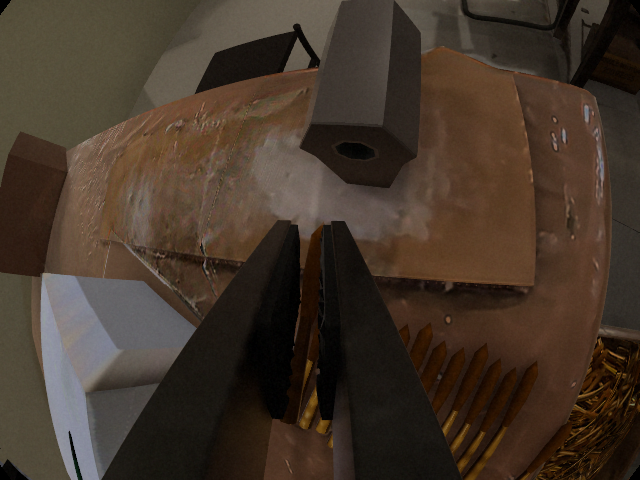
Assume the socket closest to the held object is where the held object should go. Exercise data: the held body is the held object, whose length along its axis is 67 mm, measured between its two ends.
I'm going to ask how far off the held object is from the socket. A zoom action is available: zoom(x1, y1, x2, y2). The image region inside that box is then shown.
zoom(240, 120, 460, 340)
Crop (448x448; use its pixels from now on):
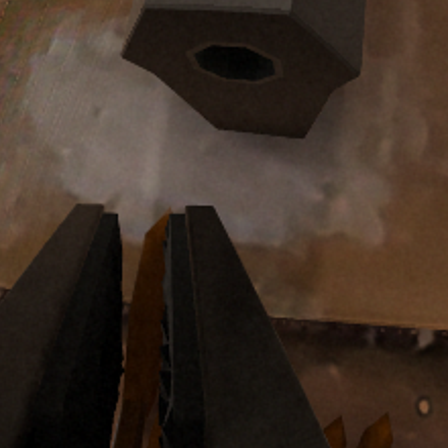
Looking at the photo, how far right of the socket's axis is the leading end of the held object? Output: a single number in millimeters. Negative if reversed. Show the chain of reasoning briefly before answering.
Leading end at (170, 206), socket at (235, 64)
Gap along the axis ≈ 21.6 mm
Pushed straight in, it lands at (194, 77)
Its miss has a component of 38.0 px left
Scale that way ≈ 6.44 px/mm
Offset = 38.0 / 6.44 = 5.9 mm
So: -5.9
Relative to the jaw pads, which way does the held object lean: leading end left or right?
right
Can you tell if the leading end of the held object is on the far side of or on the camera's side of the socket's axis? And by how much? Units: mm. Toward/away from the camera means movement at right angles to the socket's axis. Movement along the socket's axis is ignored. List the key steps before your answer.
Leading end at (170, 206), socket at (235, 64)
Gap along the axis ≈ 21.6 mm
Pushed straight in, it lands at (194, 77)
Its miss has a component of 20.4 px away from the camera
Scale that way ≈ 2.47 px/mm
Offset = 20.4 / 2.47 = 8.3 mm
So: 8.3 mm to the far side
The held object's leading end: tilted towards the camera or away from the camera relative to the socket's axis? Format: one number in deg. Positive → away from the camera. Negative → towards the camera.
+4
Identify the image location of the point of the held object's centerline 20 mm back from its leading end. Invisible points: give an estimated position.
(147, 334)
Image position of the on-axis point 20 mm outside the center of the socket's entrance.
(213, 193)
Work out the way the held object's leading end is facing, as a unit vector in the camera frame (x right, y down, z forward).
[0.17, -0.97, 0.14]
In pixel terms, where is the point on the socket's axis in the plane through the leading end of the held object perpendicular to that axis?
(211, 205)
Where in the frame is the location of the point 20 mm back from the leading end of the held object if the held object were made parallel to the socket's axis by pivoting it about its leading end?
(146, 334)
